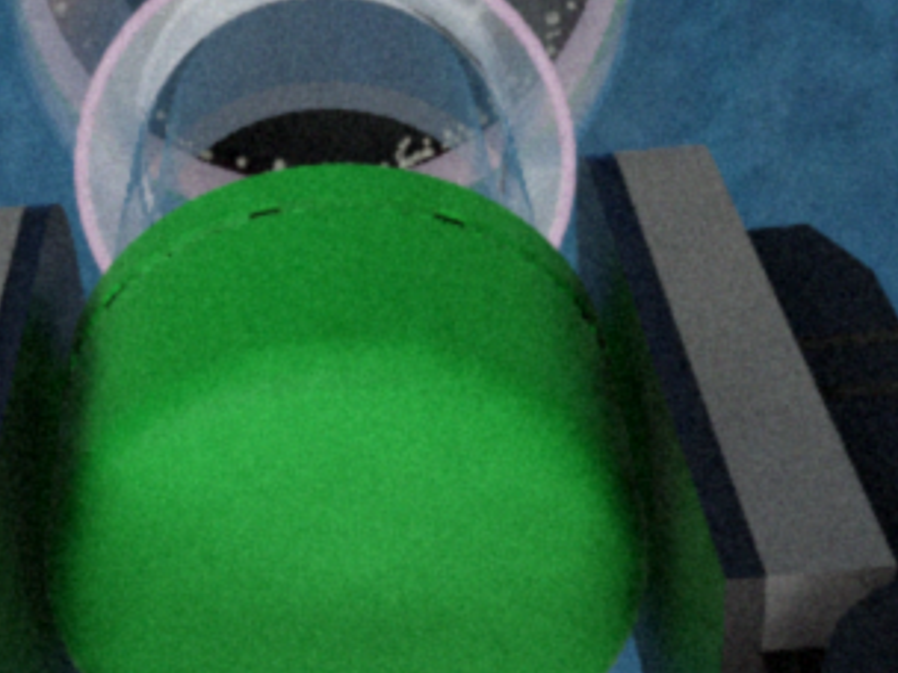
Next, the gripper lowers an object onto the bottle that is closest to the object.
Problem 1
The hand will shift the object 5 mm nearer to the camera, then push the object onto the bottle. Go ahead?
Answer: No. Swing the object's tail end 9 deg nearer to the camera, pivoting on its leading end. Then make that move, and guide it straight on.
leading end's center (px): (336, 395)
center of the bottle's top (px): (326, 287)
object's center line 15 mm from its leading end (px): (345, 580)
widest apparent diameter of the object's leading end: 542 px
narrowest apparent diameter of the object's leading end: 429 px
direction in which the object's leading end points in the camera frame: [0.01, -0.55, 0.83]
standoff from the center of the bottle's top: 4 mm
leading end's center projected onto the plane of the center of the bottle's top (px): (335, 362)
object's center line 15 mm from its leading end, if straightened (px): (341, 543)
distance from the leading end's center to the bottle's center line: 5 mm
